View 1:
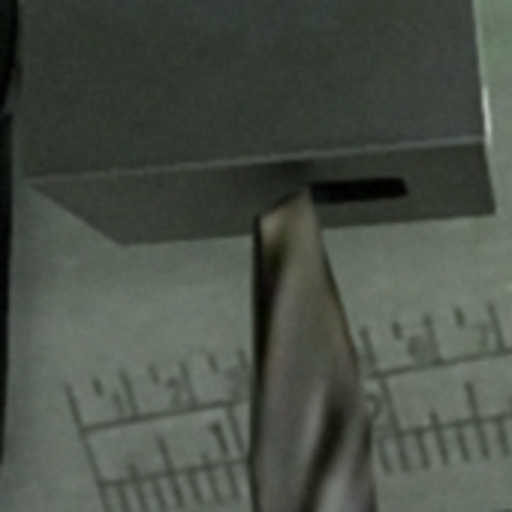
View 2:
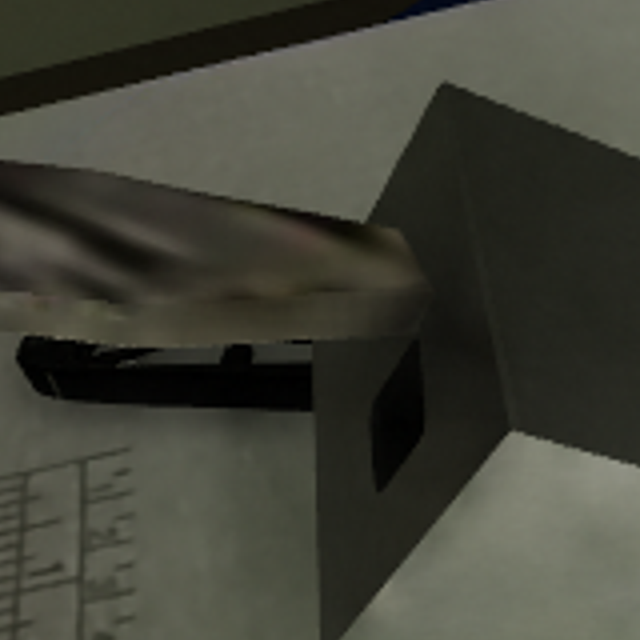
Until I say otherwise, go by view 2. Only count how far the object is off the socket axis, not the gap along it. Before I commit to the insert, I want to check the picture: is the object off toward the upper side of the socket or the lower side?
It's off toward the upper side in the picture.
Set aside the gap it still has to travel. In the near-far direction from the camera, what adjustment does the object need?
Move it farther from the camera.
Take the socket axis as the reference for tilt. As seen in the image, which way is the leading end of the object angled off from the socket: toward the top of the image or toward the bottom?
top
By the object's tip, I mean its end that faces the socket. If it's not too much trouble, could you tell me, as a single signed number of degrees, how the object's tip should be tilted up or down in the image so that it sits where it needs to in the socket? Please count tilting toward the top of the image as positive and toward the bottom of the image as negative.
-8.8°
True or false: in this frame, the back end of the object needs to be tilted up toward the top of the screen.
True
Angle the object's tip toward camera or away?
away
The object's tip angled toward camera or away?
toward
